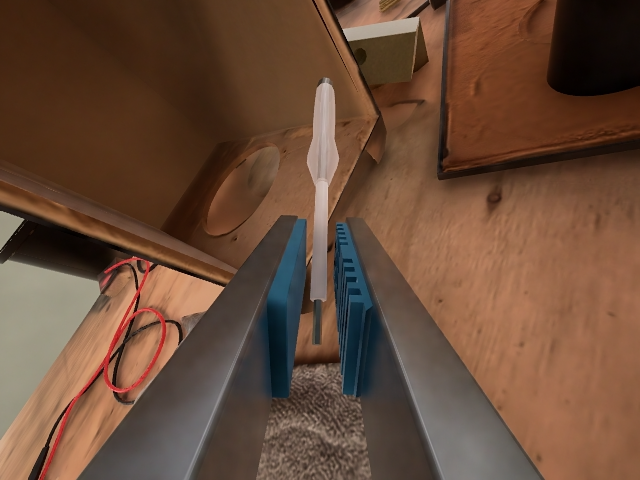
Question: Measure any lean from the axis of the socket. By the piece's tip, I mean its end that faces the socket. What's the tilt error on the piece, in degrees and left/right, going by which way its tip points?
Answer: 15° left
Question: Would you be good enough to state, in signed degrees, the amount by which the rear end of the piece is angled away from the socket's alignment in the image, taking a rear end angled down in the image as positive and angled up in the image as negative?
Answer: +5°
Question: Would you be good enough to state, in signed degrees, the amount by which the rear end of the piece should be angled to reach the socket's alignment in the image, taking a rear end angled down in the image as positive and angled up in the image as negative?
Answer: -5°
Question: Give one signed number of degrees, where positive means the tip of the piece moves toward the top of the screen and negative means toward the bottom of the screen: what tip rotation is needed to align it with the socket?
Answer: -5
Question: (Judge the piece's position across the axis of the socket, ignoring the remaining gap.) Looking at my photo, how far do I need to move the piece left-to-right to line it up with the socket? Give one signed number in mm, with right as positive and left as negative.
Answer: +3.4 mm
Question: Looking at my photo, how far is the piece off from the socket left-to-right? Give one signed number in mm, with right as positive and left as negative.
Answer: -3.4 mm
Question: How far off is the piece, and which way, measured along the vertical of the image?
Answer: 9.4 mm toward the top
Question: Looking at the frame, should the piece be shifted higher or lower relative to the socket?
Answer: Lower
